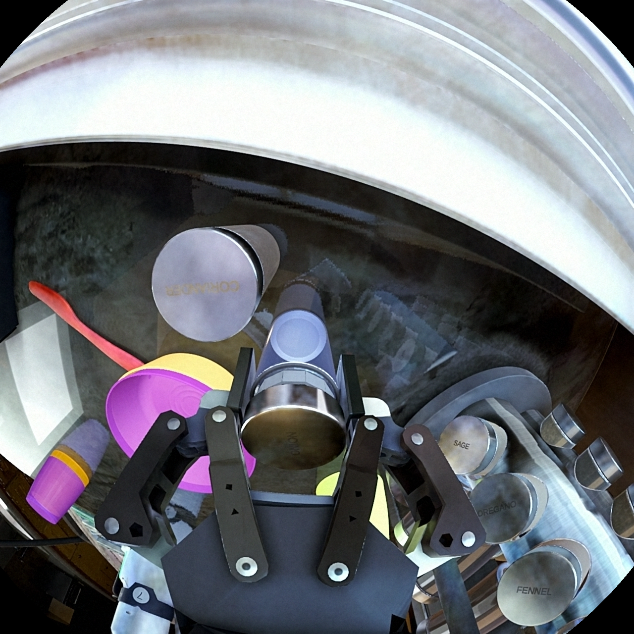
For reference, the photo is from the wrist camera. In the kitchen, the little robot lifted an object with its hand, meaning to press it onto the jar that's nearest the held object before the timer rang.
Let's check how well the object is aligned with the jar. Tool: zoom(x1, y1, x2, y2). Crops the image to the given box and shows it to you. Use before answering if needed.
zoom(220, 320, 390, 490)
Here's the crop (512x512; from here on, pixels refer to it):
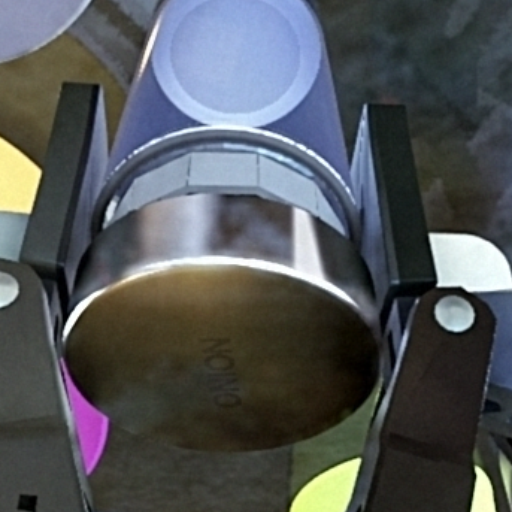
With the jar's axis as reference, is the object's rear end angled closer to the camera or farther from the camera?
farther
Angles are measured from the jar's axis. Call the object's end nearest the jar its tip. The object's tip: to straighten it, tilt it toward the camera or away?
Away, by 7°.
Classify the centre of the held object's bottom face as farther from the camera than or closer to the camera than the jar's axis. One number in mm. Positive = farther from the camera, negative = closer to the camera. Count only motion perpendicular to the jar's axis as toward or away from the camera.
0.0
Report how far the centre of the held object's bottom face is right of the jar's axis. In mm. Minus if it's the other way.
+0.1
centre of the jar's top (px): (224, 287)
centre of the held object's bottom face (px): (224, 304)
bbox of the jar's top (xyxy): [99, 184, 348, 372]
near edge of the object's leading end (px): (229, 192)
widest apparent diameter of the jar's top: 250 px
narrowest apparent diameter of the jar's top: 189 px
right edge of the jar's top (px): (350, 291)
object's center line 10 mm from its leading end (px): (222, 358)
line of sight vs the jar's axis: 40°
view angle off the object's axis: 48°
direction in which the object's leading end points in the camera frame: [-0.03, -0.45, 0.89]
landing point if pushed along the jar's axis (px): (224, 287)
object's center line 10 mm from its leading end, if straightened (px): (222, 352)
